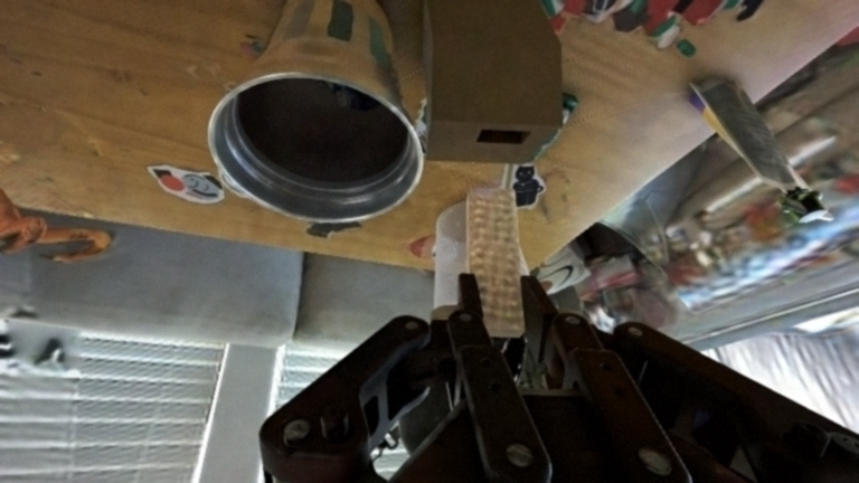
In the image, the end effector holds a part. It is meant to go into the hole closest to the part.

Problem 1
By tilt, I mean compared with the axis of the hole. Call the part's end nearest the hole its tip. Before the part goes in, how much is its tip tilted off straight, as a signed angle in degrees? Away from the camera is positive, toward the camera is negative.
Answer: +19.6°

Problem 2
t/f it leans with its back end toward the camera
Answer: true

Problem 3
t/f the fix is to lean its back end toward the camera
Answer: false

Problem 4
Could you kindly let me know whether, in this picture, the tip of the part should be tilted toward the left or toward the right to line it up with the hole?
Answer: The tip should be tilted toward the right.

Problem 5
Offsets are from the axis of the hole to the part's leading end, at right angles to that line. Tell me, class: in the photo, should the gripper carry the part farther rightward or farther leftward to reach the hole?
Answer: It should carry it farther rightward.

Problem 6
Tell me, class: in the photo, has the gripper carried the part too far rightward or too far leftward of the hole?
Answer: It has carried it too far leftward.

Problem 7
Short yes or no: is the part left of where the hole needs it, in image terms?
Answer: Yes

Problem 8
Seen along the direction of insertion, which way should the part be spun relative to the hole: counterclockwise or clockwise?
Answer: It should be spun clockwise.

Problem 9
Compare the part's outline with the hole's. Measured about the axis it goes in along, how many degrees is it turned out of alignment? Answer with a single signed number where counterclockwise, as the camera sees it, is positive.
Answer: +4.6 degrees

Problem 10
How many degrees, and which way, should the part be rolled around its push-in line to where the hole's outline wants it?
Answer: 4.6° clockwise.
